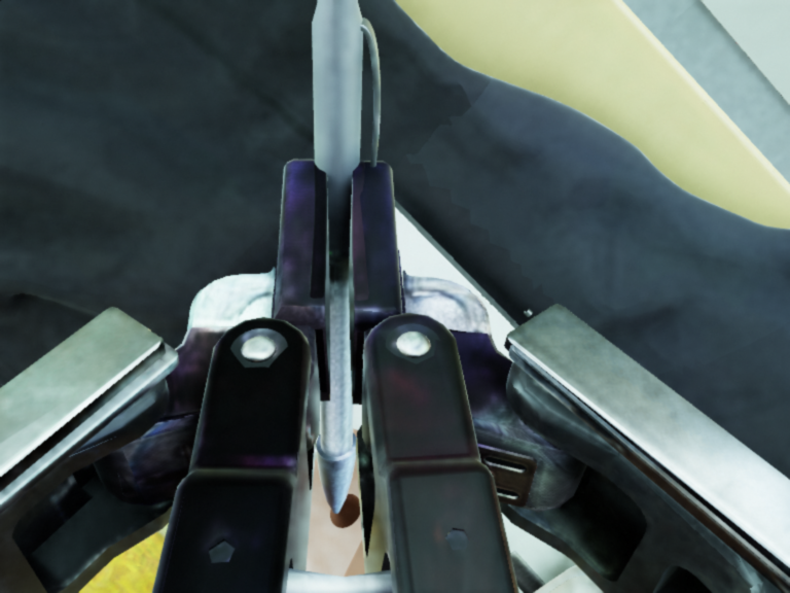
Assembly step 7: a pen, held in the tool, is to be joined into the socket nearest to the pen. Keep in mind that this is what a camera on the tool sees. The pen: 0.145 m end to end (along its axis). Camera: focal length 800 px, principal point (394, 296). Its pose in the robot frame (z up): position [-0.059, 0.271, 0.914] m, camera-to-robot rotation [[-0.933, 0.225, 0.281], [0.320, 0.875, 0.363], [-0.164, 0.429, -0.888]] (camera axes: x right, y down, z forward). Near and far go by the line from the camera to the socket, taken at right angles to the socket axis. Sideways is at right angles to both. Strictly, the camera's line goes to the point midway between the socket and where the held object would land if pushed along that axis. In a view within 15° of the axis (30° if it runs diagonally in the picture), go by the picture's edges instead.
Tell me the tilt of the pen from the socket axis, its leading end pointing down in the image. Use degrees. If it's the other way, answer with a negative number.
24
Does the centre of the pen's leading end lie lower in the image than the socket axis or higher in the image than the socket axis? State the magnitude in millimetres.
1.5 mm lower
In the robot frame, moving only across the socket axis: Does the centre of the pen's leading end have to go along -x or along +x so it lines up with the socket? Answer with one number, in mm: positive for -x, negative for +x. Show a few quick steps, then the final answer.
Move down in the image ≈ -1.5 mm, along [0.69, 0.36, 0.63]
Move farther from the camera ≈ -1.1 mm, along [0.73, -0.34, -0.60]
x: -1.5 × 0.69 + -1.1 × 0.73 = -1.8 mm
Answer: 1.8
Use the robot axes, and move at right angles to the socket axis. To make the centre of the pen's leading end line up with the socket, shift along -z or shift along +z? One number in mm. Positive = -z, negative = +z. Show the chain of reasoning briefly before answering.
Move down in the image ≈ -1.5 mm, along [0.69, 0.36, 0.63]
Move farther from the camera ≈ -1.1 mm, along [0.73, -0.34, -0.60]
z: -1.5 × 0.63 + -1.1 × -0.6 = -0.3 mm
Answer: 0.3
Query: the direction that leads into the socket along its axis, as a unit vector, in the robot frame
[0.00, 0.87, -0.49]
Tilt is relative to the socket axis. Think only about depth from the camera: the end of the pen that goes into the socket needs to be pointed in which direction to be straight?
Toward the camera
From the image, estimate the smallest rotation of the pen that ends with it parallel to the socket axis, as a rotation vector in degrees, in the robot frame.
[-10, 12, 21]
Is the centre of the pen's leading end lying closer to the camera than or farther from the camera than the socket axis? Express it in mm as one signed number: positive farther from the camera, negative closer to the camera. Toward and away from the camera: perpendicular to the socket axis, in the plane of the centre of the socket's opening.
1.1
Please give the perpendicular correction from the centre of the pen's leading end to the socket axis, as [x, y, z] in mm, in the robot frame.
[-1.9, -0.2, -0.3]
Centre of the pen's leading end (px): (336, 510)
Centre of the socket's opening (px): (345, 510)
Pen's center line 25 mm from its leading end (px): (336, 454)
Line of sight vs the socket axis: 32 deg
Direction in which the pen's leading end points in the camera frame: [-0.05, 0.72, 0.69]
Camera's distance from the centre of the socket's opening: 21.8 cm
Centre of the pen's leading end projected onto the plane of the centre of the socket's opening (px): (339, 512)
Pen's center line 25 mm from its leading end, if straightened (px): (292, 473)
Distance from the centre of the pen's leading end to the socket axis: 1.9 mm
